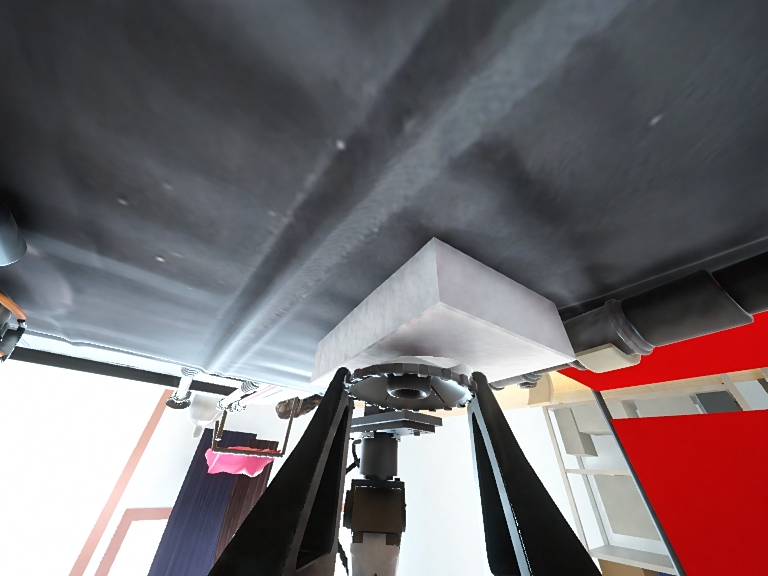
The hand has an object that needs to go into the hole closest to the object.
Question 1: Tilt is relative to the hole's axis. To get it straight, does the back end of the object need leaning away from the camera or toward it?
Away from the camera

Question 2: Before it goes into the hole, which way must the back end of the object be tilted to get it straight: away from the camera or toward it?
The back end must be tilted 2° away from the camera.

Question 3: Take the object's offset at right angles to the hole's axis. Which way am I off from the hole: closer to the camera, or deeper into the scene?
Closer to the camera.

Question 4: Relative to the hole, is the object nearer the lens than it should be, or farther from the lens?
Nearer

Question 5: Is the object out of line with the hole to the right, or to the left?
left

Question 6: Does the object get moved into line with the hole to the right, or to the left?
right

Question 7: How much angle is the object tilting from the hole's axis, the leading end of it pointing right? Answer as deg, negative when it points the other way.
1
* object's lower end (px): [409, 360]
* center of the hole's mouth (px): [424, 373]
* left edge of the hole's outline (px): [377, 372]
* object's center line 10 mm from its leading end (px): [408, 384]
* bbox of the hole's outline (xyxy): [377, 356, 473, 385]
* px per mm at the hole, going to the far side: 0.6
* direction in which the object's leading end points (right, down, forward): [0.07, -0.79, 0.61]
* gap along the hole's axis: 1 mm
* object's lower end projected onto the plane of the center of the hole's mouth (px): [409, 358]
